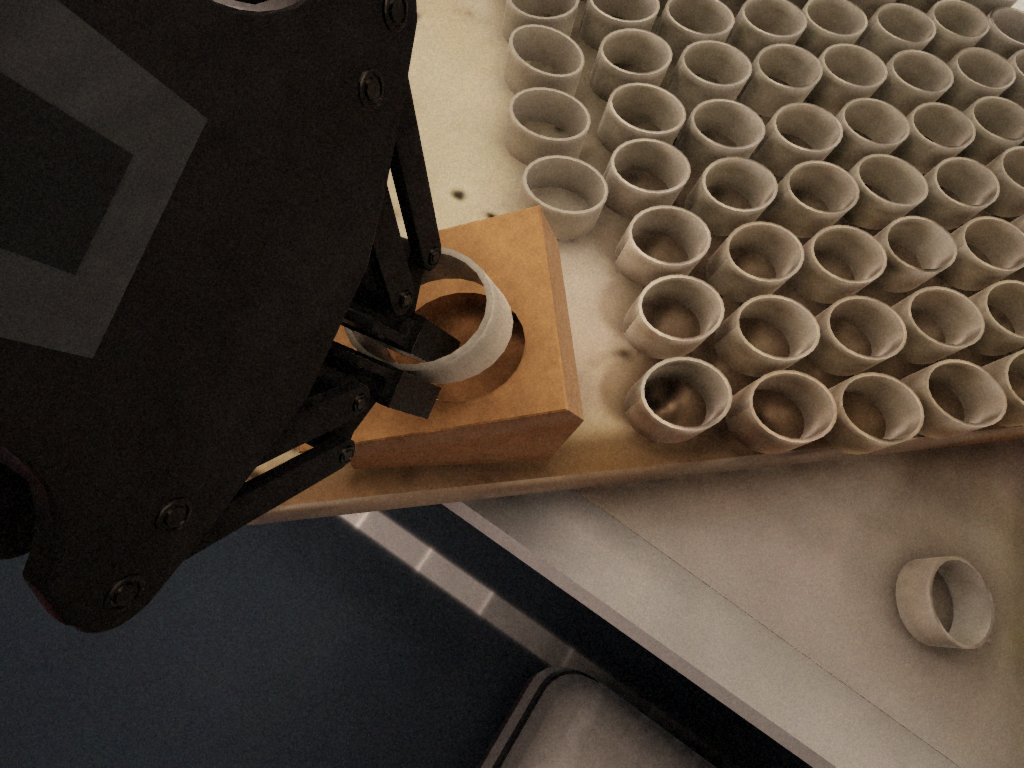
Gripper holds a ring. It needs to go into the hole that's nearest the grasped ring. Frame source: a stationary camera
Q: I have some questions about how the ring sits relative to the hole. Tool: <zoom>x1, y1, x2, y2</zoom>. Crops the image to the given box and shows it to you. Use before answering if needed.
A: <zoom>340, 210, 620, 490</zoom>
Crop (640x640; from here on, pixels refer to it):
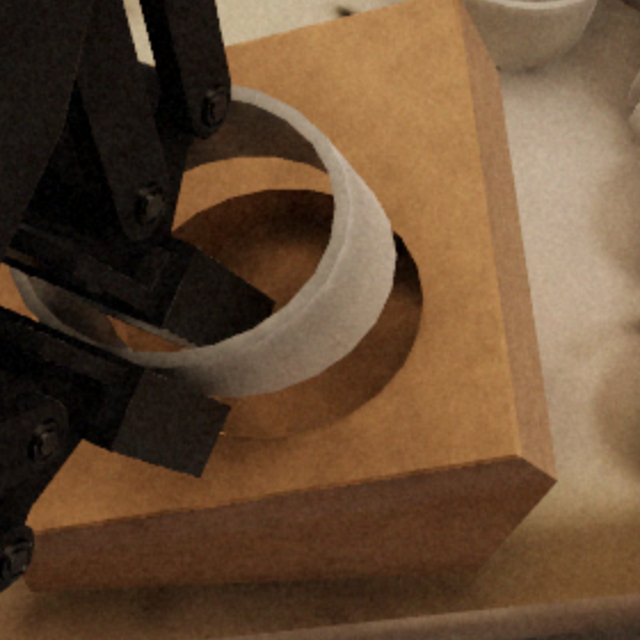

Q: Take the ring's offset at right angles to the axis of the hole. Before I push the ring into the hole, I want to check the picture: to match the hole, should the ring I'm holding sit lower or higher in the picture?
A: lower

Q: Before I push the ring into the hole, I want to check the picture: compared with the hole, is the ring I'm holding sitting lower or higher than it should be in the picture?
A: higher
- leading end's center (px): (238, 269)
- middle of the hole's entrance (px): (269, 311)
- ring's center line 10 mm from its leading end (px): (203, 244)
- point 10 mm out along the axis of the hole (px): (236, 291)
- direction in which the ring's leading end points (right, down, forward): [0.24, 0.16, 0.96]
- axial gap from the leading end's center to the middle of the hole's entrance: 8.9 mm
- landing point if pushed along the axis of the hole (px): (268, 289)
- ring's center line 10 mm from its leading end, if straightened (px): (200, 244)
